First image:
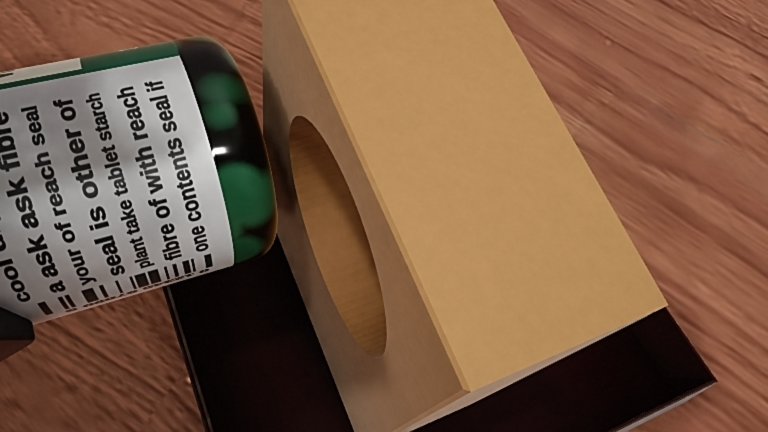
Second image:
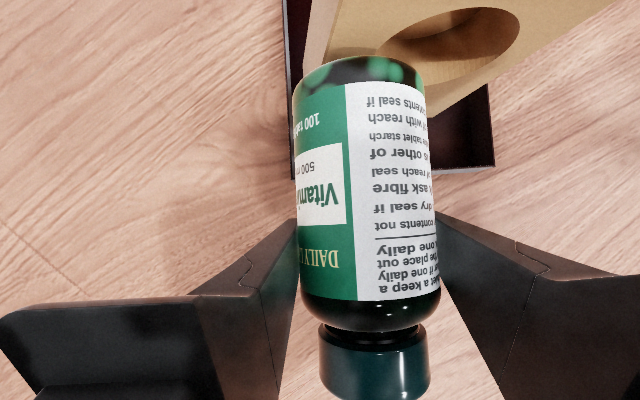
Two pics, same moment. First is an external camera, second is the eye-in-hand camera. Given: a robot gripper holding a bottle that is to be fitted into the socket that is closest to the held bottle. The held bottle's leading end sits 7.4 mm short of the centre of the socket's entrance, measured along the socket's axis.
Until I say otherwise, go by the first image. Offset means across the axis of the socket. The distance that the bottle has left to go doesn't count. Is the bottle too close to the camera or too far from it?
Too far
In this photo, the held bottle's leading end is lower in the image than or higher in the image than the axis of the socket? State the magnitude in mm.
23.9 mm higher
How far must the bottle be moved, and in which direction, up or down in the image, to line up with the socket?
23.9 mm down
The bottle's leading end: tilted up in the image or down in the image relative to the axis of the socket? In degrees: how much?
2° down
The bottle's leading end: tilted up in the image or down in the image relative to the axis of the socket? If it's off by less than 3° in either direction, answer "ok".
ok
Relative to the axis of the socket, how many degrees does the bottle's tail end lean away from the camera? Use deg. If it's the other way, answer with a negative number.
-1
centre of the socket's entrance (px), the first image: (333, 238)
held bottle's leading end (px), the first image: (249, 145)
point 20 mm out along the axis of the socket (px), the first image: (235, 271)
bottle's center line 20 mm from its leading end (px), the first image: (157, 167)
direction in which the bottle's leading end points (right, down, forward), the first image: [0.91, -0.27, 0.32]
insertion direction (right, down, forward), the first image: [0.91, -0.30, 0.29]
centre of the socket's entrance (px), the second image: (437, 56)
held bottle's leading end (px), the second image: (355, 87)
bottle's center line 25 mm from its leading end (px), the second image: (359, 150)
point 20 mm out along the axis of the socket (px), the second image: (442, 109)
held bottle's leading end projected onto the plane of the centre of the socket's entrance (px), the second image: (353, 68)
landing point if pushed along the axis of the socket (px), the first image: (280, 136)
